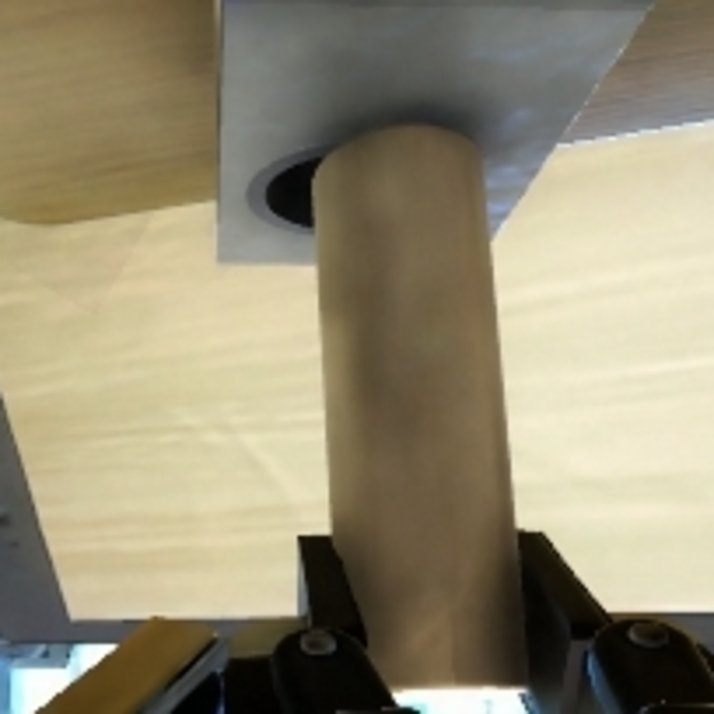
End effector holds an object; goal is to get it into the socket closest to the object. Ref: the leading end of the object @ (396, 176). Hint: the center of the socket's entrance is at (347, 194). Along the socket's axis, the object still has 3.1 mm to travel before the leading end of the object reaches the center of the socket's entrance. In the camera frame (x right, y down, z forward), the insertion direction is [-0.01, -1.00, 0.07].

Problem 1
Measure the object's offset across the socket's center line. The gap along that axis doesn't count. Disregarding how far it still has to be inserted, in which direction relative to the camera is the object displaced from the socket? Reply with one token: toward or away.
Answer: toward
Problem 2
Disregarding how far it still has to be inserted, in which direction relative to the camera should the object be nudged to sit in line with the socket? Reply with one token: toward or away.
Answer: away
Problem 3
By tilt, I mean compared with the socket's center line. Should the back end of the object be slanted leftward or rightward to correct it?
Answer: It should be slanted leftward.
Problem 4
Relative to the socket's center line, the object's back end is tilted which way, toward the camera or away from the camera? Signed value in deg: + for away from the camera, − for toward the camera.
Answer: -6
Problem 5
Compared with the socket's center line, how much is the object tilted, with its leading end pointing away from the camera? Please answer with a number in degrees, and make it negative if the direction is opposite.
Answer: 6
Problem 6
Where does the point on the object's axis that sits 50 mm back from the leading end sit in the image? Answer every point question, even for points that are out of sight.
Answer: (416, 452)
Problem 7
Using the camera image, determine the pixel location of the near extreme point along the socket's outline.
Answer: (344, 153)
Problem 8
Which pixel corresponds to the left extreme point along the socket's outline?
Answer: (265, 200)
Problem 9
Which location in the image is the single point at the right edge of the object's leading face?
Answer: (483, 166)
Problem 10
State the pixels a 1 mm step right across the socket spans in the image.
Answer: 5.4
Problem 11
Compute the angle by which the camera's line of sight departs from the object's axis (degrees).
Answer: 58°
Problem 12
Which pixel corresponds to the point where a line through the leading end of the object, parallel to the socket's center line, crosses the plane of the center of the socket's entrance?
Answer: (396, 158)
